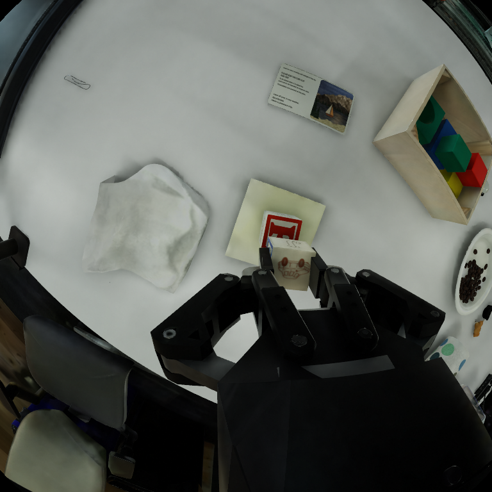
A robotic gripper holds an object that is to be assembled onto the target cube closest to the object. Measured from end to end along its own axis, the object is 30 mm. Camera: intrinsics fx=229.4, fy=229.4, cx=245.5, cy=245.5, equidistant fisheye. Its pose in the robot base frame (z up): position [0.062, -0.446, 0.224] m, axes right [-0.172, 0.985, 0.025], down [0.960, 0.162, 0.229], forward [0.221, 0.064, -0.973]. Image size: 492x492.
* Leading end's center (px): (283, 256)
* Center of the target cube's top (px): (281, 234)
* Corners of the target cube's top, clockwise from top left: (267, 213), (302, 220), (295, 255), (260, 249)
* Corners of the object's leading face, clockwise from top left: (268, 236), (305, 241), (297, 275), (262, 271)
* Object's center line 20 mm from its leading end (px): (288, 264)
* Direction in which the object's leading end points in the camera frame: [-0.01, -0.25, 0.97]
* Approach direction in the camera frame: [-0.03, -0.23, 0.97]
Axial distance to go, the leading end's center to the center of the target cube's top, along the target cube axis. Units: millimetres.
Unclear from nearly end-on: about 0 to 11 mm. A look from the side would help.
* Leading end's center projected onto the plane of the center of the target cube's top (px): (282, 253)
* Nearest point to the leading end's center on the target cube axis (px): (283, 236)
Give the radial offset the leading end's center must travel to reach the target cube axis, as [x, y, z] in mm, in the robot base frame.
[-15.7, -3.5, 0.0]
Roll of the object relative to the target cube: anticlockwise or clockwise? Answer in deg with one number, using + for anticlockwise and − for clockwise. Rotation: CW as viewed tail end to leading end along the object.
2
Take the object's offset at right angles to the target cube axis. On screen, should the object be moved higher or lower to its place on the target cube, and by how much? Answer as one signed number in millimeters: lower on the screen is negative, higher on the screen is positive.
+16.0 mm
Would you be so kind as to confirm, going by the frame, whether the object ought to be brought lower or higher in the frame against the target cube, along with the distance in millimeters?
Higher, 16.0 mm
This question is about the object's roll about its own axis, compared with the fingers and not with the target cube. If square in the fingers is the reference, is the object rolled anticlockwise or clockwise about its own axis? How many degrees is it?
8 degrees clockwise
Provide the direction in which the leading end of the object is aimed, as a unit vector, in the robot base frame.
[-0.02, 0.01, -1.00]
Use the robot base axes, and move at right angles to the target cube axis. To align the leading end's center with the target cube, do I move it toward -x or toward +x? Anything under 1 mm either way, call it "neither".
-x
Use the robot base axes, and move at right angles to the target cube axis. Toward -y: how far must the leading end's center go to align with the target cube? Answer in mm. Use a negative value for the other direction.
3.5
